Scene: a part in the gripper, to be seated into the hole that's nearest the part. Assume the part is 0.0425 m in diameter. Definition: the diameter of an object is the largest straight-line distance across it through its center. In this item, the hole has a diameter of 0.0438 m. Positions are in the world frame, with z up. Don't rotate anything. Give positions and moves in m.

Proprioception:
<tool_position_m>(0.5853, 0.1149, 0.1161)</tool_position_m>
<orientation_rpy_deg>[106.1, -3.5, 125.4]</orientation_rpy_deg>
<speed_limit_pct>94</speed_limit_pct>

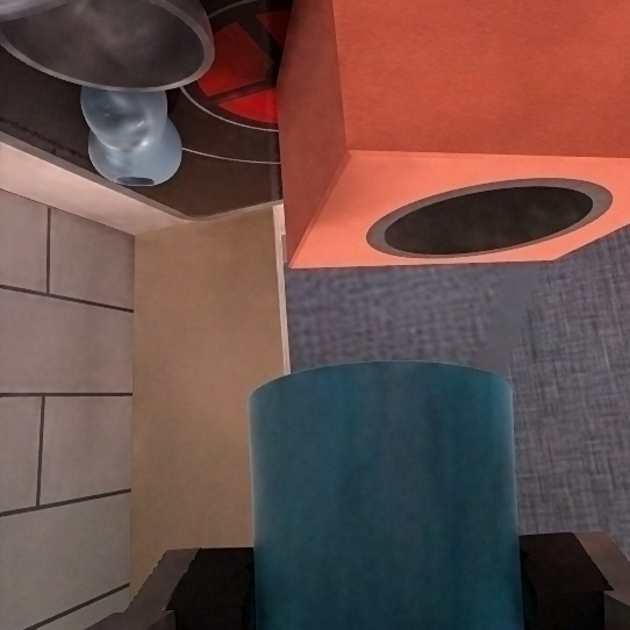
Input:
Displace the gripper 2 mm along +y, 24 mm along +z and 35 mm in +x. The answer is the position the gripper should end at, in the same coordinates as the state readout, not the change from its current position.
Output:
(0.6203, 0.1169, 0.1401)
